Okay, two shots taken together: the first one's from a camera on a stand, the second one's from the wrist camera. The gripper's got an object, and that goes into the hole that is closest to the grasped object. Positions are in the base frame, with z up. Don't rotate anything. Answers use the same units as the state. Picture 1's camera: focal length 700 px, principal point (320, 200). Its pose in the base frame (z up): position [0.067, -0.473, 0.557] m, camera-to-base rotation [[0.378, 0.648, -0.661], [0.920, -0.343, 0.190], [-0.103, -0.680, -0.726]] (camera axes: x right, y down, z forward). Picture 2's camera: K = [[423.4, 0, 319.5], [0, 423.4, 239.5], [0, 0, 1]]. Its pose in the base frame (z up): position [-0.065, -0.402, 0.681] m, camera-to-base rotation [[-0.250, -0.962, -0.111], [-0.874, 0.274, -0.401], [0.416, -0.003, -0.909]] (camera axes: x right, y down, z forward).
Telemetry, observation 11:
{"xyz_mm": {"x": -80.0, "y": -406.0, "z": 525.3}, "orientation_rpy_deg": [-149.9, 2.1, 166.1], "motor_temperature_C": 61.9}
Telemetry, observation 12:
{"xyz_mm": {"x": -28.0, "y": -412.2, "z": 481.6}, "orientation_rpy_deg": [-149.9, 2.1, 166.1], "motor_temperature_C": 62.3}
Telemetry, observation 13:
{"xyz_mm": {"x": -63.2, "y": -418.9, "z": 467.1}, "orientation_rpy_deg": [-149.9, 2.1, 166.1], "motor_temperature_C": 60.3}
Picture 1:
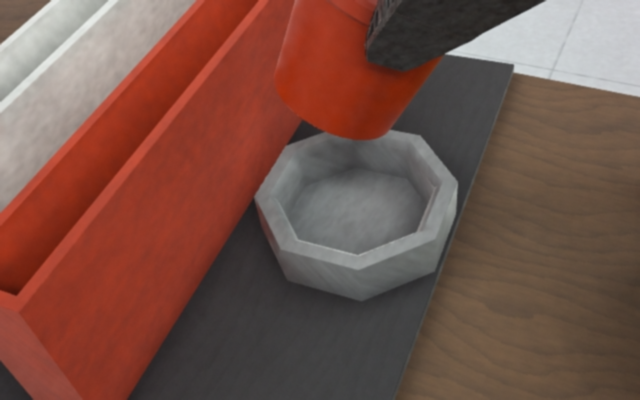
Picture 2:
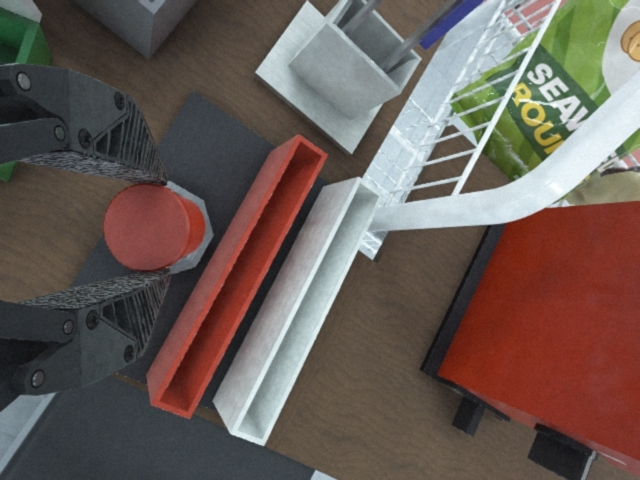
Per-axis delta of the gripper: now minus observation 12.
{"x": -35.2, "y": -6.7, "z": -14.5}
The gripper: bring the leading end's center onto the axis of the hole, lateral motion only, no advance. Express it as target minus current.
{"x": 0.5, "y": 3.0, "z": 0.0}
